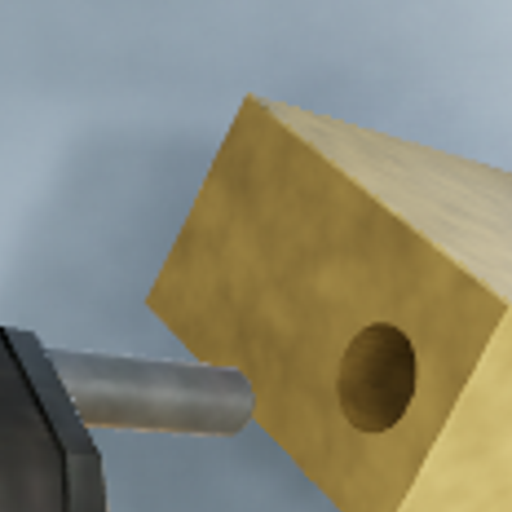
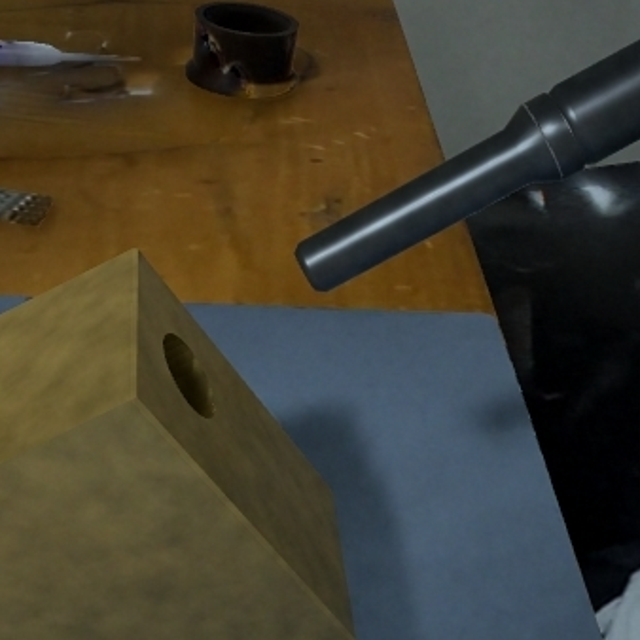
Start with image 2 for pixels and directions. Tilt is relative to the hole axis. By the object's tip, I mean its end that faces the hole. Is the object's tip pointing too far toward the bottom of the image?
Yes
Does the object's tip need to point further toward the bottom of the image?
No
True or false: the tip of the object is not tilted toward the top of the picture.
True
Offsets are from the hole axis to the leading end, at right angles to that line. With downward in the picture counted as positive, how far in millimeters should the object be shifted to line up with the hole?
+4.9 mm
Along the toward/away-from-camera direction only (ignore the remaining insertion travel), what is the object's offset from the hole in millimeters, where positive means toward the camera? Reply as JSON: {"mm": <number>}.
{"mm": -1.9}
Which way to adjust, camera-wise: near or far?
Near.
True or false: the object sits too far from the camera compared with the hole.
True
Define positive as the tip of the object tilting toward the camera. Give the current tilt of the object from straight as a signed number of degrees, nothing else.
6
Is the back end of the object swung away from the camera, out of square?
Yes
